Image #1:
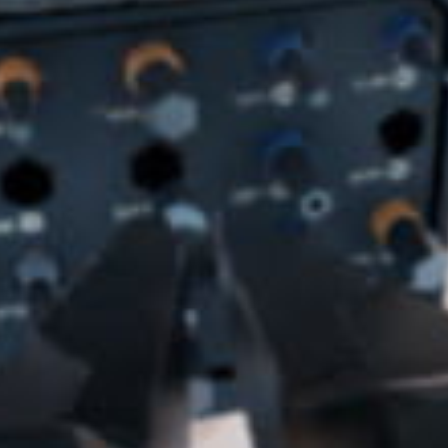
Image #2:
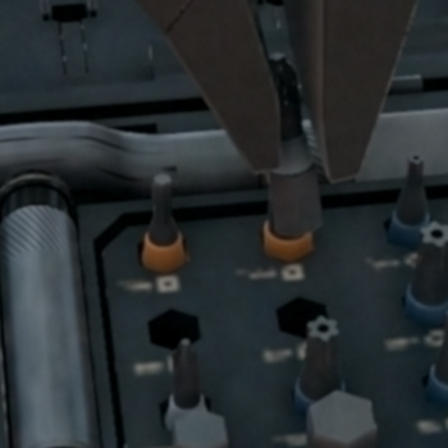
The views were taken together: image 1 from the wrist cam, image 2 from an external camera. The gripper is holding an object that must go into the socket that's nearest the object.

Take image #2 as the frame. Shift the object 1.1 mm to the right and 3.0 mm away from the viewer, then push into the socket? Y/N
No. That move goes the wrong way. Swing the object's tail end 8° to the right and 14° toward the viewer, pivoting on its leading end. Move the object 1.1 mm to the right and 3.0 mm toward the viewer. Then slide it straight in.
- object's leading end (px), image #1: (174, 206)
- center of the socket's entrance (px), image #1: (157, 168)
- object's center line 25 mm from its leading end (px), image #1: (195, 280)
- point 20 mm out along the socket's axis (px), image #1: (187, 248)
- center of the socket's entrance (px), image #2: (303, 317)
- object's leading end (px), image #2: (298, 225)
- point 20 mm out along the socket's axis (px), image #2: (306, 215)
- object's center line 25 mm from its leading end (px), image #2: (277, 60)
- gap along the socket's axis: 15.2 mm
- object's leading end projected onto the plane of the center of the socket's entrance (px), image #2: (295, 301)
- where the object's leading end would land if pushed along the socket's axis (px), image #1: (152, 148)
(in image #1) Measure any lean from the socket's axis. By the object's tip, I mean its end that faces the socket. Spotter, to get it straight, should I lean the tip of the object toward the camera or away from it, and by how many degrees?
Toward the camera, 16°
